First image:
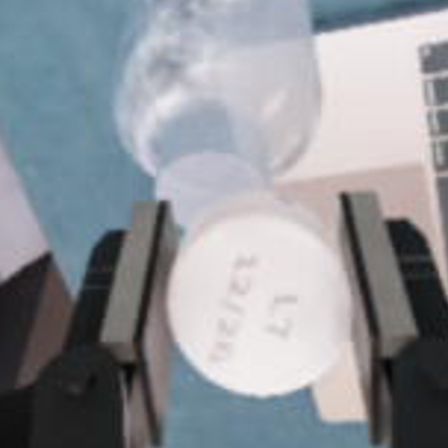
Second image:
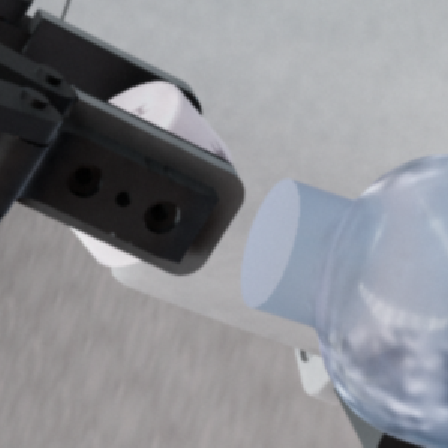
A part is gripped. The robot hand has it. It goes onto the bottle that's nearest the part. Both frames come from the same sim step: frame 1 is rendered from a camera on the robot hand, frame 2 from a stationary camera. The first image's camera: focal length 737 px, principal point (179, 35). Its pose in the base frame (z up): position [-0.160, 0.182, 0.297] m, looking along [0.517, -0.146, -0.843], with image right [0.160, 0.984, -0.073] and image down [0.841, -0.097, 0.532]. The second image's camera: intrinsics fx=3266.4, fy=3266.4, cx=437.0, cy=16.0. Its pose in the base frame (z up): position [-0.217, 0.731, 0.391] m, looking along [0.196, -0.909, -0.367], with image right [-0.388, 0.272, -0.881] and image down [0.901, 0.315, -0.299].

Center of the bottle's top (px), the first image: (211, 194)
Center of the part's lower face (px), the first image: (258, 273)
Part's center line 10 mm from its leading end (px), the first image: (258, 292)
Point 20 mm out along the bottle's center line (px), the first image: (207, 263)
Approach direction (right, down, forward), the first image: [0.07, -0.53, 0.84]
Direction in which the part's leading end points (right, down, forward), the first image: [0.12, -0.03, 0.99]
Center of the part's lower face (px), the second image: (163, 204)
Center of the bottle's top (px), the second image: (269, 242)
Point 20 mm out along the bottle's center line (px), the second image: (175, 213)
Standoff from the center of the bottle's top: 26.8 mm
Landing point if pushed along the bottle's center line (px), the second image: (291, 243)
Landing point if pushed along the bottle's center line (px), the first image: (256, 176)

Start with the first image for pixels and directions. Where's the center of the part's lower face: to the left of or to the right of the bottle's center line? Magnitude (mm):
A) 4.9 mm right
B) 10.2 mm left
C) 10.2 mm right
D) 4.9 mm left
C

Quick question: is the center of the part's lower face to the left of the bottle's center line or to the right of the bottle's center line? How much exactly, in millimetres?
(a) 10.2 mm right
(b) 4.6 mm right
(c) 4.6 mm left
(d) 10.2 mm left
a

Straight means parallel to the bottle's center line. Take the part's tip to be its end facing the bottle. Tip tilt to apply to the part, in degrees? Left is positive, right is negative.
+3°

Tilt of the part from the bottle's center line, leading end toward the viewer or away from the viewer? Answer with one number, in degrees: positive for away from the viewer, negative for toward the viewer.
31

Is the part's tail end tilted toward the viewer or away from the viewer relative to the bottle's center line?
Toward

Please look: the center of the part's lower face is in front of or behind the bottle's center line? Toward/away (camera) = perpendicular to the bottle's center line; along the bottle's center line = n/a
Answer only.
In front

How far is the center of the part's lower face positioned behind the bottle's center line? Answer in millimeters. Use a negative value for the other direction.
-5.9
